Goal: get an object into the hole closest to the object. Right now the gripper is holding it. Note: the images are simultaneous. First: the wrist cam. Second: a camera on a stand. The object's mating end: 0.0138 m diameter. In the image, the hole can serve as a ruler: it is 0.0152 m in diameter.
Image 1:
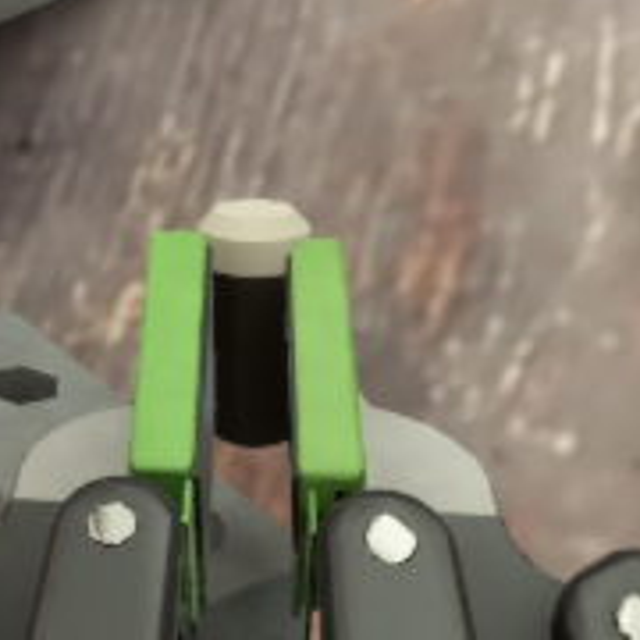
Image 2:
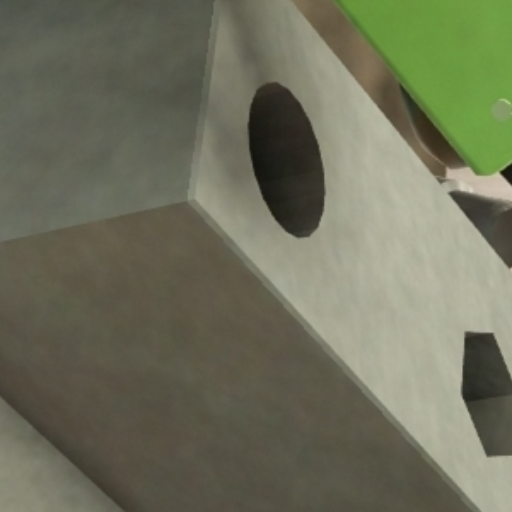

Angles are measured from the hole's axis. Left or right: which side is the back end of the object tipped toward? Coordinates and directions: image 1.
Left
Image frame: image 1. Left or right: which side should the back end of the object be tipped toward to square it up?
Right
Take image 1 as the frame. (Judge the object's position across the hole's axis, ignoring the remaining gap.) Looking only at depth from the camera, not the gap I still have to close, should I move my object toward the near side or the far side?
Toward the far side.
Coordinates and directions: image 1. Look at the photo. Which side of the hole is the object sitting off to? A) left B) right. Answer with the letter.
B
